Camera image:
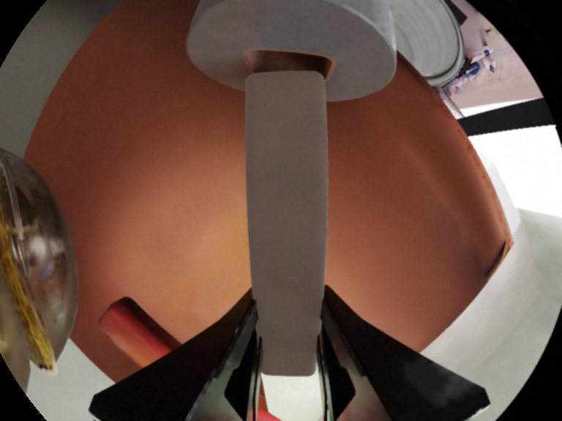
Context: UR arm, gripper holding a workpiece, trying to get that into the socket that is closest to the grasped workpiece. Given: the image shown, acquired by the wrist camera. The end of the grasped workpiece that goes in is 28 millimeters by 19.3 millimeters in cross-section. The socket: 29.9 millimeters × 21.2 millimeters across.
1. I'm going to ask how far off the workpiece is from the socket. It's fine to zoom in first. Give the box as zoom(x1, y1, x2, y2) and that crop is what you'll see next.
zoom(60, 10, 390, 340)
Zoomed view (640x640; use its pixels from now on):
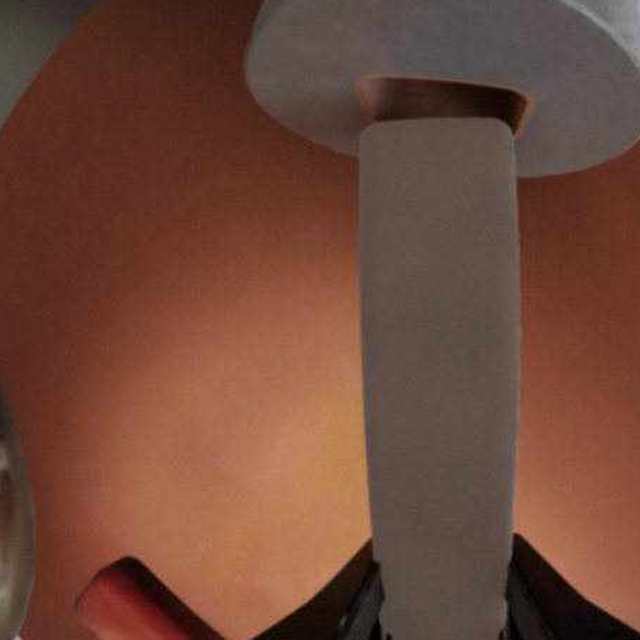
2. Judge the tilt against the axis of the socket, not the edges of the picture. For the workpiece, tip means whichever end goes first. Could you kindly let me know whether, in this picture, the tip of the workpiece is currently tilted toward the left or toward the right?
The tip is tilted toward the left.
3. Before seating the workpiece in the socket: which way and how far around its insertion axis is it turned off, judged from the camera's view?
counterclockwise 2°
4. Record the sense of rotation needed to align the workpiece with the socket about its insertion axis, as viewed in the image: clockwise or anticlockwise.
clockwise
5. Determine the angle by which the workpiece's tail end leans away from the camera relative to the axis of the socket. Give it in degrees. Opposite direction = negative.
1
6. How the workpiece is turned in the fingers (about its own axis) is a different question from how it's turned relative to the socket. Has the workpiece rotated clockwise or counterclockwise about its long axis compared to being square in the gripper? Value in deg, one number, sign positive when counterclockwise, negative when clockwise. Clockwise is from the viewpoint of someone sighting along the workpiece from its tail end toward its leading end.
3
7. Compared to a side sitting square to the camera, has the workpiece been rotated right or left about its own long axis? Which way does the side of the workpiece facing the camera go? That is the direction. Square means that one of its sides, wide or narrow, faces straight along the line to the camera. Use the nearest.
Left
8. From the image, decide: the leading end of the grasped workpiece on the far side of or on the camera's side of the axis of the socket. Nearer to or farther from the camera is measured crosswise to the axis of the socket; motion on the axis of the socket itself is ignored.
Far side
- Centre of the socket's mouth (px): (444, 109)
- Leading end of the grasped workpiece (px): (436, 132)
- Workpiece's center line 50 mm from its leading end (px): (442, 385)
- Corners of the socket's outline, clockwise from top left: (359, 76), (531, 93), (512, 141), (376, 126)
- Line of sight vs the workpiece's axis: 65°
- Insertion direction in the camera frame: [0.12, -0.98, -0.15]
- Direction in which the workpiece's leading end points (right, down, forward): [-0.02, -0.99, -0.16]
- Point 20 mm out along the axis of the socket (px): (431, 201)
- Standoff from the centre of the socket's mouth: 4.6 mm
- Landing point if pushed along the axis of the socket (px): (439, 113)
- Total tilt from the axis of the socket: 8°
